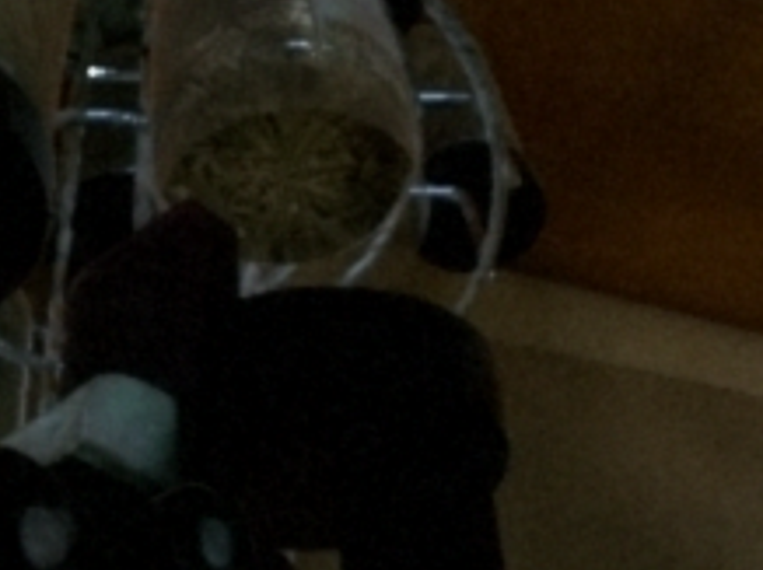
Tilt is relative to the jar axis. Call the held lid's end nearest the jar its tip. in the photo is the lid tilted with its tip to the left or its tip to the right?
right

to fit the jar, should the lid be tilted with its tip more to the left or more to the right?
left

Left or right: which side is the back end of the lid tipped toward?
Left

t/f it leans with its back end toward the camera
false

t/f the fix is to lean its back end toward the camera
true

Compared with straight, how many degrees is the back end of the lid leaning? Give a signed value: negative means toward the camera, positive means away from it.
+11.5°
